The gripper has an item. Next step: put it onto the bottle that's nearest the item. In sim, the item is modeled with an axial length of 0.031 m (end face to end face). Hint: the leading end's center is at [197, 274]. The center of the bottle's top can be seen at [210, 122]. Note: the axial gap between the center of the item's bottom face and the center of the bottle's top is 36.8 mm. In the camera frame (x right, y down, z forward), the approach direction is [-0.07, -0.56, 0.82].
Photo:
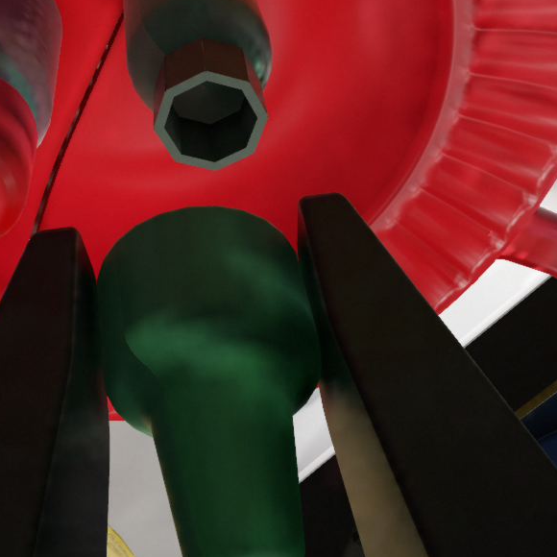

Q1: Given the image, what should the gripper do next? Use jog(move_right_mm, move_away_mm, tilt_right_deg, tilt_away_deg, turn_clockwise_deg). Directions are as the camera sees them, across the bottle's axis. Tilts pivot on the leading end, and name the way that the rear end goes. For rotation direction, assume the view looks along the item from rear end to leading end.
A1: jog(3.2, 3.7, -1, -6, 0)
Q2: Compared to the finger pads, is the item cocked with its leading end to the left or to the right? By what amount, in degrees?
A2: 0°
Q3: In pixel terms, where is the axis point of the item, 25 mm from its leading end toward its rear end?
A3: [220, 505]
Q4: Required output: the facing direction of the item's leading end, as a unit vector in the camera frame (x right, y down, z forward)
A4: [-0.09, -0.65, 0.75]
